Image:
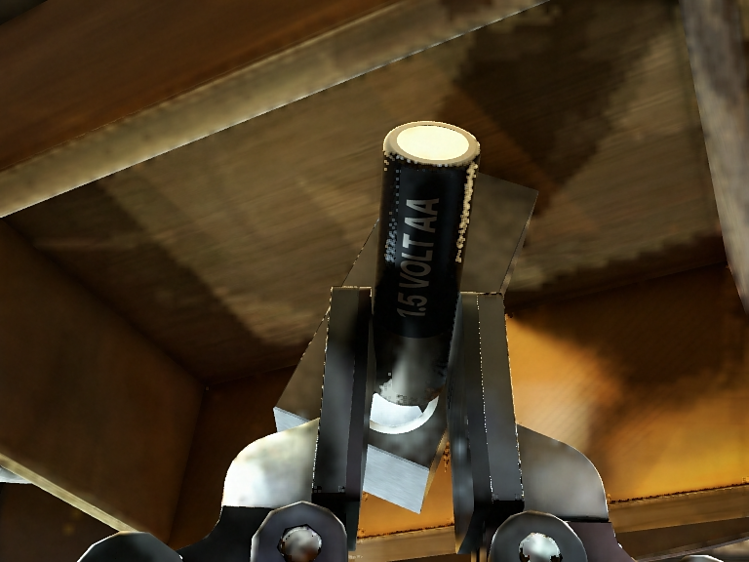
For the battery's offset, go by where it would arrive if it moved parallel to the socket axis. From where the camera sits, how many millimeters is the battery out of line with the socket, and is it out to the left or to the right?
2.6 mm, to the right
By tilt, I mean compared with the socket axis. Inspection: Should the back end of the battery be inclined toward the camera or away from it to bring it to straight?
The back end should be inclined 15° toward the camera.
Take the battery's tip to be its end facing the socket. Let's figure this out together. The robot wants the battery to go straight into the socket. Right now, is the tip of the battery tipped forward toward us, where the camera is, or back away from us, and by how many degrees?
Forward toward us, 15 degrees.
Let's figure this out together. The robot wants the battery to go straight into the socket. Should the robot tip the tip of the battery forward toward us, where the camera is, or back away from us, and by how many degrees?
Back away from us, 15 degrees.
